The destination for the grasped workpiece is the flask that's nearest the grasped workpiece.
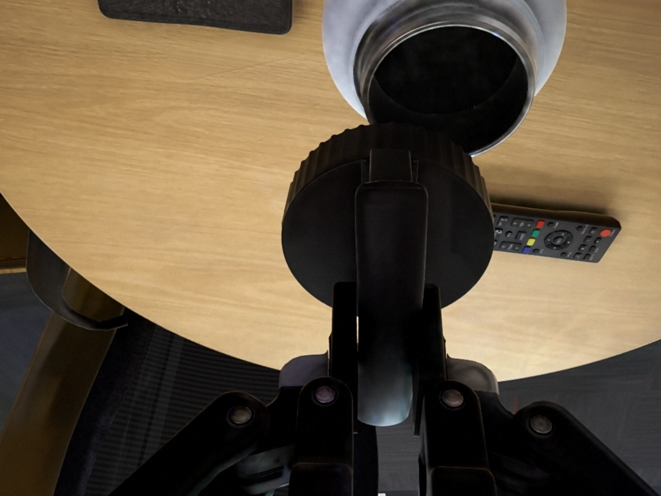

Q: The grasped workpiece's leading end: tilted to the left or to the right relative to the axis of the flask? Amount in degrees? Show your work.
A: Leading end at (386, 209)
50 mm back along its center line: (386, 314)
If it were straight, that would be at (387, 331)
The difference has a component of 1.0 px to the right
At about 3.46 px/mm, that's 1.0 / 3.46 = 0.3 mm
Its tail end leans asin(0.3 / 50) = 0° that way
Final answer: 0°
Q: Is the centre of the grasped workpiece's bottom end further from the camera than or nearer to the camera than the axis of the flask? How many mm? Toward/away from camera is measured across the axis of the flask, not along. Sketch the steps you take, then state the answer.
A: Leading end at (386, 209), flask at (447, 97)
Gap along the axis ≈ 27.5 mm
Pushed straight on, it lands at (386, 156)
Its miss has a component of 53.4 px further from the camera
Scale that way ≈ 2.23 px/mm
Offset = 53.4 / 2.23 = 23.9 mm
Final answer: Further, 23.9 mm
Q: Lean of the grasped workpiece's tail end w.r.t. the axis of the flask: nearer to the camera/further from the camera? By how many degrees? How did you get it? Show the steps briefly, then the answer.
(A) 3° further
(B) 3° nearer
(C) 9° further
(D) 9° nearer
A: Leading end at (386, 209)
50 mm back along its center line: (386, 314)
If it were straight, that would be at (387, 331)
The difference has a component of 15.5 px nearer to the camera
At about 1.99 px/mm, that's 15.5 / 1.99 = 7.8 mm
Its tail end leans asin(7.8 / 50) = 9° that way, so its leading end points further from the camera
Final answer: D
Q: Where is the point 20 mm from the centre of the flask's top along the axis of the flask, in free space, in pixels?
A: (451, 135)
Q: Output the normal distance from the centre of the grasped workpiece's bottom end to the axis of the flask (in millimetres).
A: 32.8 mm
